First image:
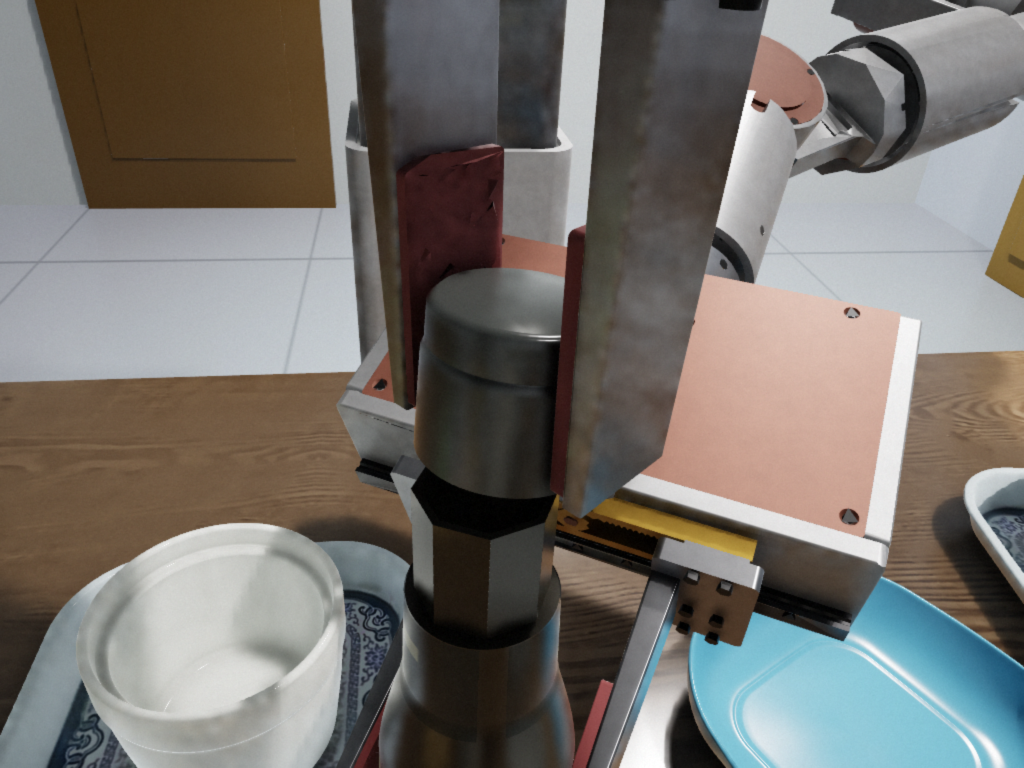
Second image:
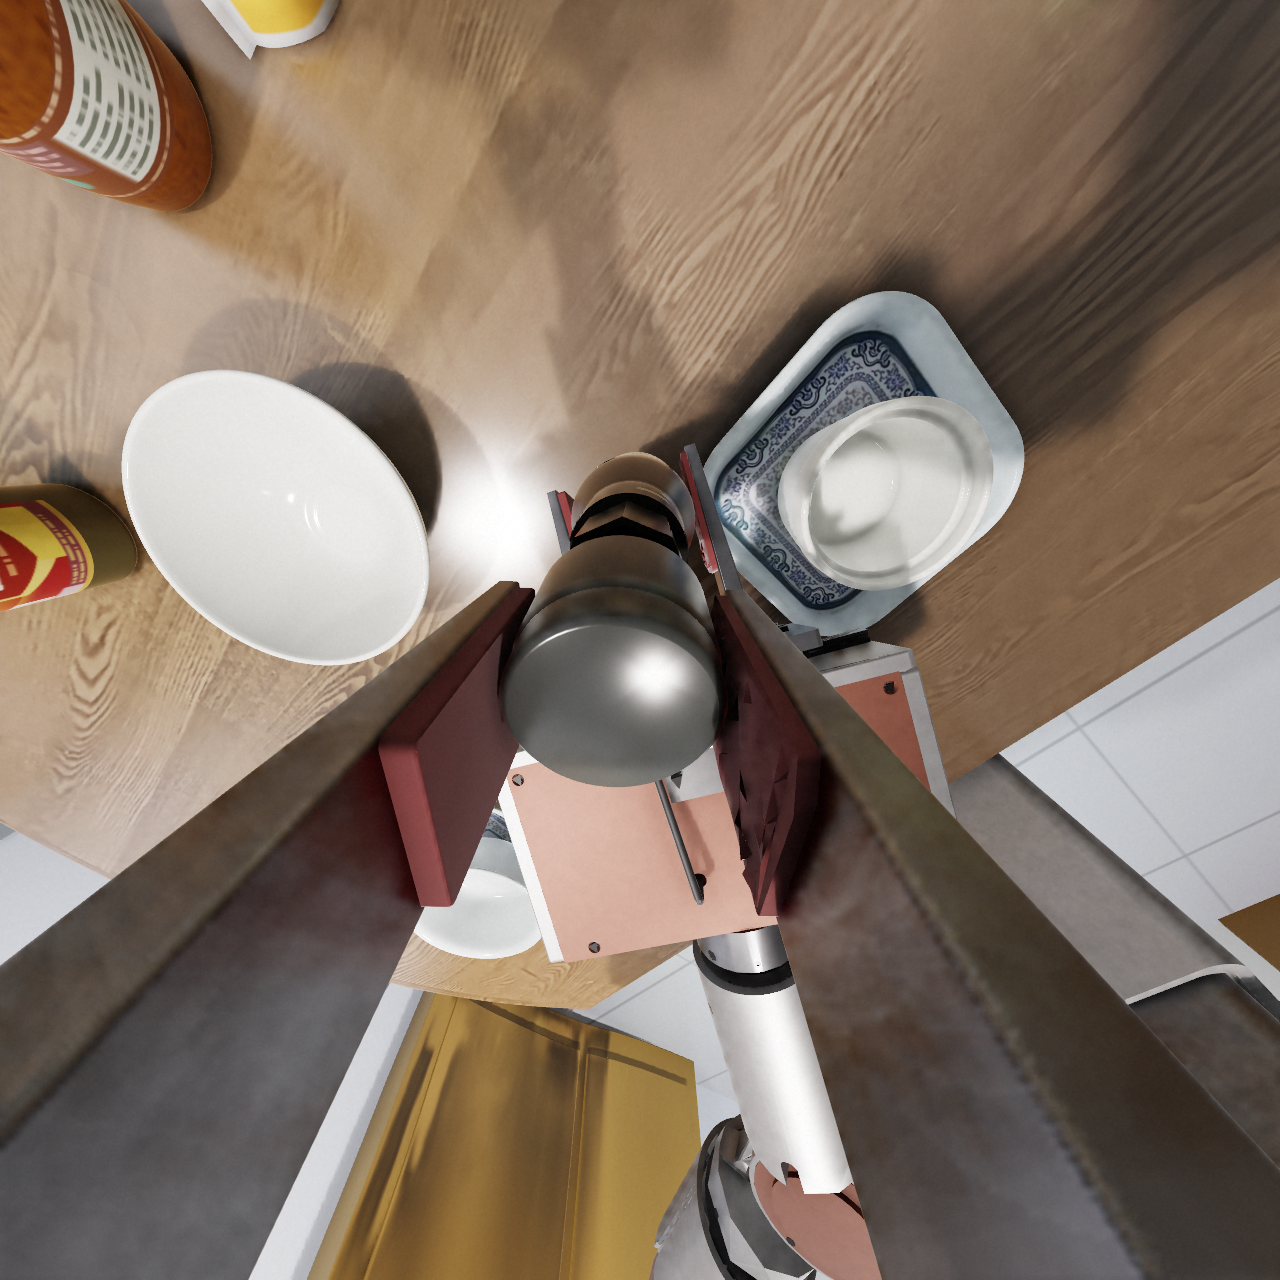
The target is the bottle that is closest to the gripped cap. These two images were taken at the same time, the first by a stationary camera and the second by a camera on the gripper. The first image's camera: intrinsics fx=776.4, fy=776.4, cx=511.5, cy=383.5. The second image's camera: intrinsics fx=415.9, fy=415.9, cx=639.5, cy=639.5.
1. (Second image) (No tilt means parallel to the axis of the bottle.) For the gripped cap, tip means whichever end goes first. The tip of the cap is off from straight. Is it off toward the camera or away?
toward
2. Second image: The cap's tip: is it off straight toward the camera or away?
Toward, by 7°.
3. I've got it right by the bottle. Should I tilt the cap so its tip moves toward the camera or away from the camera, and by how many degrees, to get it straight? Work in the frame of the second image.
Tip away from the camera, 7°
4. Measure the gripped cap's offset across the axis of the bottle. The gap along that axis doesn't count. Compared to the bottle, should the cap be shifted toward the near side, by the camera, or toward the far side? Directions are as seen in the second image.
Toward the near side, 4.3 mm.
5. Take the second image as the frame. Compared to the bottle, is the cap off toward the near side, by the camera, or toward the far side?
Toward the far side, 4.3 mm.
